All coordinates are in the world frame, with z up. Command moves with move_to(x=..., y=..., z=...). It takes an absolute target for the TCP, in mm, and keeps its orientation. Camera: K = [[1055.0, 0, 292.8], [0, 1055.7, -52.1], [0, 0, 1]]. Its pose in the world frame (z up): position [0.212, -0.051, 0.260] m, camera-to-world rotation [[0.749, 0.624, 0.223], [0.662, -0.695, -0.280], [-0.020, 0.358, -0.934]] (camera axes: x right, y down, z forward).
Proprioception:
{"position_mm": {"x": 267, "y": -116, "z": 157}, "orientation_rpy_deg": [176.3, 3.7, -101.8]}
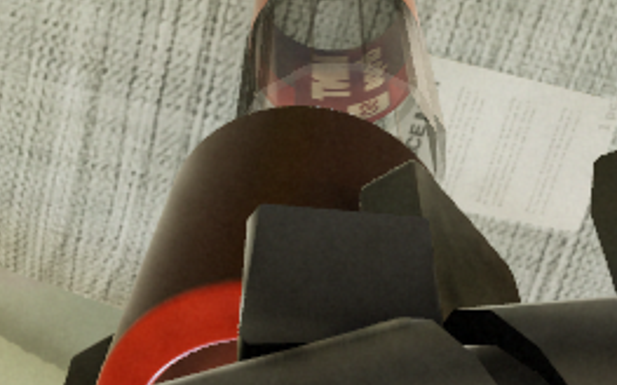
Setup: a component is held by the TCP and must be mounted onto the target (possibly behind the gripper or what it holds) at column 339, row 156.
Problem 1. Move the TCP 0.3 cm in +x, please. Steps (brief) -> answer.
Now at {"x": 267, "y": -116, "z": 157}
Move by {"x": 3, "y": 0, "z": 0}
x: 267 + 3 = 270
y: -116 + 0 = -116
z: 157 + 0 = 157
Answer: move_to(x=270, y=-116, z=157)
